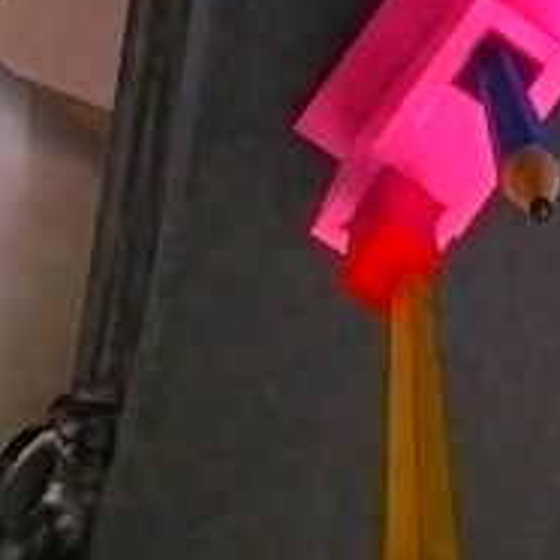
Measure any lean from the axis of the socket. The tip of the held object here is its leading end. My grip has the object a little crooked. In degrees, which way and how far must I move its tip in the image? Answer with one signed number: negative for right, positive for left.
-2.5°

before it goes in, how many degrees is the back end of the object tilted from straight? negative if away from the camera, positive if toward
+5.4°

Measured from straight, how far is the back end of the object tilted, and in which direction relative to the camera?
5.4°, toward the camera

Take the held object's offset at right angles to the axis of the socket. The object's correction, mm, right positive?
1.3 mm

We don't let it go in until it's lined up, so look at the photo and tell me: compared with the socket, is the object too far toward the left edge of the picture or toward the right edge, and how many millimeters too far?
Toward the left edge, 1.3 mm

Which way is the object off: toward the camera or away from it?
Toward the camera, 6.2 mm.

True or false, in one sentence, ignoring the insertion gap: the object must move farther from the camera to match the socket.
True, it must move farther from the camera.
